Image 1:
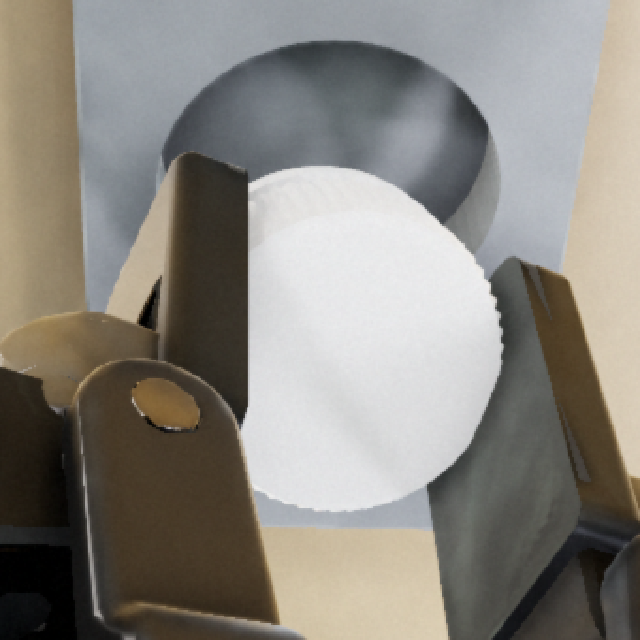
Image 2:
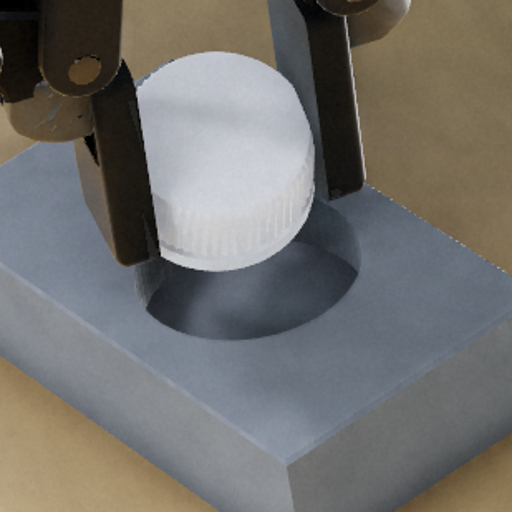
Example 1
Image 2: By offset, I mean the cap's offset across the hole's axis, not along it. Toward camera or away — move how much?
7.0 mm toward the camera.
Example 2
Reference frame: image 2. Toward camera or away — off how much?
7.0 mm away from the camera.
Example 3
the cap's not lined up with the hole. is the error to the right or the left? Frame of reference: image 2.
to the left
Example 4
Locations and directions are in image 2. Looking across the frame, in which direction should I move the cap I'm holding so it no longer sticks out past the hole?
To the right.
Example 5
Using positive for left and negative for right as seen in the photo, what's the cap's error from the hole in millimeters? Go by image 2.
+2.8 mm
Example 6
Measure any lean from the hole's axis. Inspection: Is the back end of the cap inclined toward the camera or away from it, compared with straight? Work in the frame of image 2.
The back end is inclined 23.8° toward the camera.
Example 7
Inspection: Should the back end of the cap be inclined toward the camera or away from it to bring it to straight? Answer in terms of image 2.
The back end should be inclined 23.8° away from the camera.
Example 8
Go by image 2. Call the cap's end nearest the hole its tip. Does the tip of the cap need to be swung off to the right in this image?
Yes.
